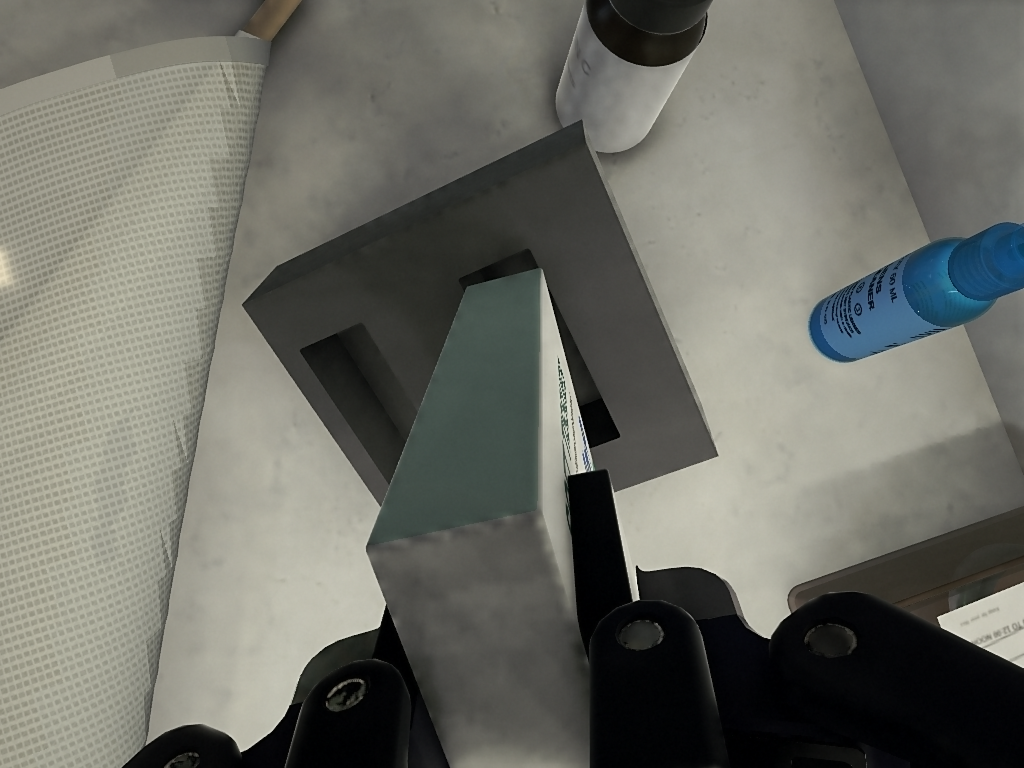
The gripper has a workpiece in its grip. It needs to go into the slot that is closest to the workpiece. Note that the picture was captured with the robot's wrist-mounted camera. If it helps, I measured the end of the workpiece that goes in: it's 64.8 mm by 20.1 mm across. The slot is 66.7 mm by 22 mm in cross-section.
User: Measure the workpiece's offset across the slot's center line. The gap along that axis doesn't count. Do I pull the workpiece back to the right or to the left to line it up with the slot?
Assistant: right

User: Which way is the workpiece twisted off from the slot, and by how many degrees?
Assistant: Clockwise, 10°

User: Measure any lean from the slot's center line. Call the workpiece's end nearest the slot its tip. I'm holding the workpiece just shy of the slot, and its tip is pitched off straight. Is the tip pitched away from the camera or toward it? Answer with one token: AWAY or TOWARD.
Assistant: AWAY

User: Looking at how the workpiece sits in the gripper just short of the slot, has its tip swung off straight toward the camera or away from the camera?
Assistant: Its tip has swung 8° away from the camera.

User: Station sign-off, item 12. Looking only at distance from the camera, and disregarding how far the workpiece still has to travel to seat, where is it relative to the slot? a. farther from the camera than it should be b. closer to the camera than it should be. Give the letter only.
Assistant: b

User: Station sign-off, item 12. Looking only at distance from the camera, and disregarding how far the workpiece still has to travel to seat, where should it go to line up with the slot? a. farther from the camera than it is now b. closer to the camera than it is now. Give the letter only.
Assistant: a
